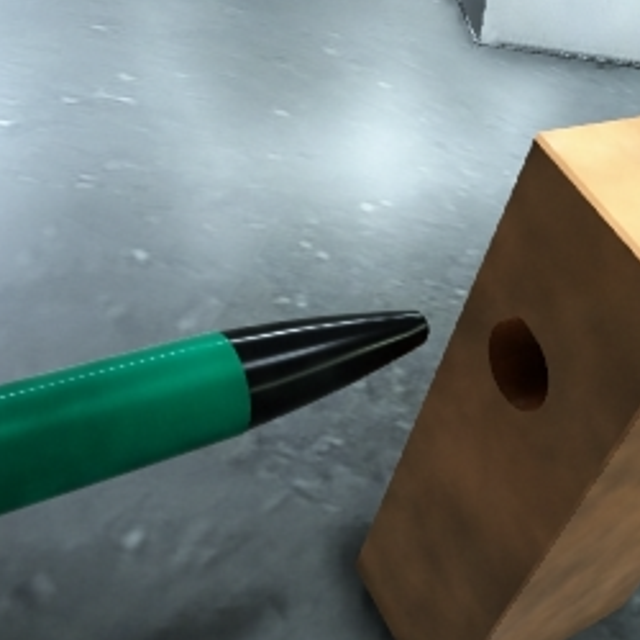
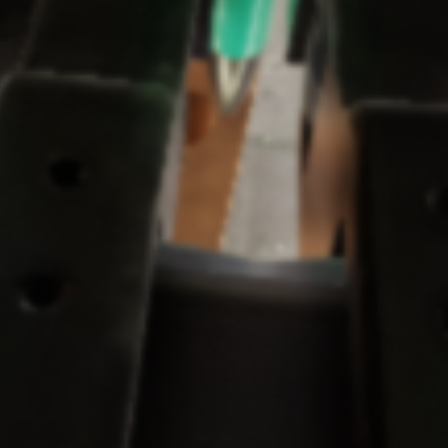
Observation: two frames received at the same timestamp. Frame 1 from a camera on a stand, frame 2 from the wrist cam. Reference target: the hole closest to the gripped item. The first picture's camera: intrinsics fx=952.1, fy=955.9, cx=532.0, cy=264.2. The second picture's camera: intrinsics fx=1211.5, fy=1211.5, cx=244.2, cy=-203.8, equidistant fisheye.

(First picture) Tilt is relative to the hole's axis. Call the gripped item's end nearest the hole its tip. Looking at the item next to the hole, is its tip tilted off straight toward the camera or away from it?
Its tip is tilted off away from the camera.
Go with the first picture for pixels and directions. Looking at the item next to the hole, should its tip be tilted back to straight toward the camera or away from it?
Its tip should be tilted back toward the camera.
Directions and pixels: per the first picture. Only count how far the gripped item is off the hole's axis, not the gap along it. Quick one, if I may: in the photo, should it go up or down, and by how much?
Down, 7.0 mm
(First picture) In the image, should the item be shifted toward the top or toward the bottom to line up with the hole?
Toward the bottom
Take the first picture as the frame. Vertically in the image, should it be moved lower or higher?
Lower
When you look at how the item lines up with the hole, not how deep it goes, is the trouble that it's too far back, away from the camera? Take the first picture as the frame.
Yes
